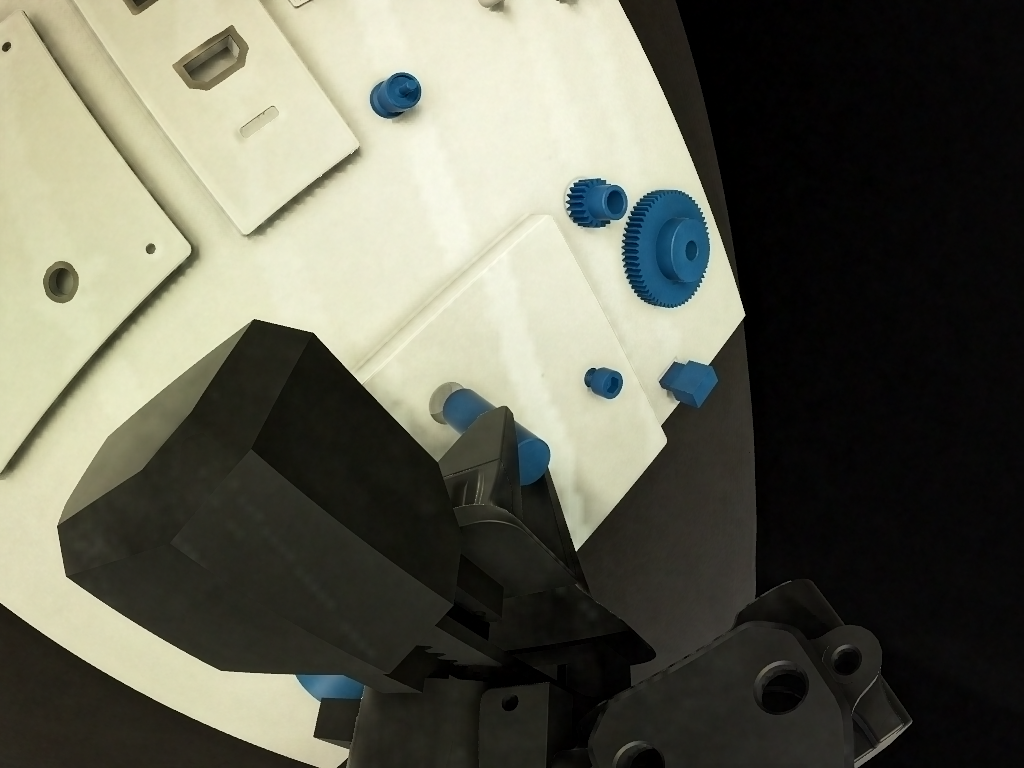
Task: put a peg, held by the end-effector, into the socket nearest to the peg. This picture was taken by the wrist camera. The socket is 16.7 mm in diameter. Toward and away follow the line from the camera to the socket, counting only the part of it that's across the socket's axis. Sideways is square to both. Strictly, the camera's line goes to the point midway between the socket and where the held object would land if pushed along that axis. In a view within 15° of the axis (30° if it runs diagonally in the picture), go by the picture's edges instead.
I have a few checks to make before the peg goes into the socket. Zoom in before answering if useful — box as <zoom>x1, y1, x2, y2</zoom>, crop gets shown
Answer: <zoom>390, 360, 570, 540</zoom>
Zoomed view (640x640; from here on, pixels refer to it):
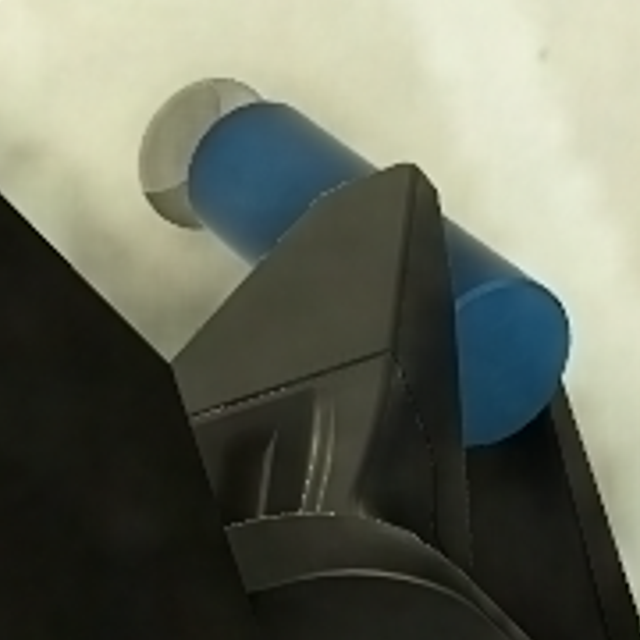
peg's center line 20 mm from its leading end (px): [340, 241]
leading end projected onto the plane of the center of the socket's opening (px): [234, 159]

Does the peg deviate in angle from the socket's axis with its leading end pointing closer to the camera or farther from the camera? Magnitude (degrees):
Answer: 1° farther
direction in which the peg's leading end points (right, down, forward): [-0.50, -0.30, 0.81]

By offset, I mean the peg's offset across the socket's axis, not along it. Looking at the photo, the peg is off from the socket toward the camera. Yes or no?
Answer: No
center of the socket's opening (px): [210, 155]
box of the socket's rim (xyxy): [140, 80, 278, 229]
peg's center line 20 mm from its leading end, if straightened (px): [352, 228]

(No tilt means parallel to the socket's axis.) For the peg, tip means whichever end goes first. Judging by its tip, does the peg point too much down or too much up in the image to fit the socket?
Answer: up

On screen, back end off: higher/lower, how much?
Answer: Lower, 5°
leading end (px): [254, 171]
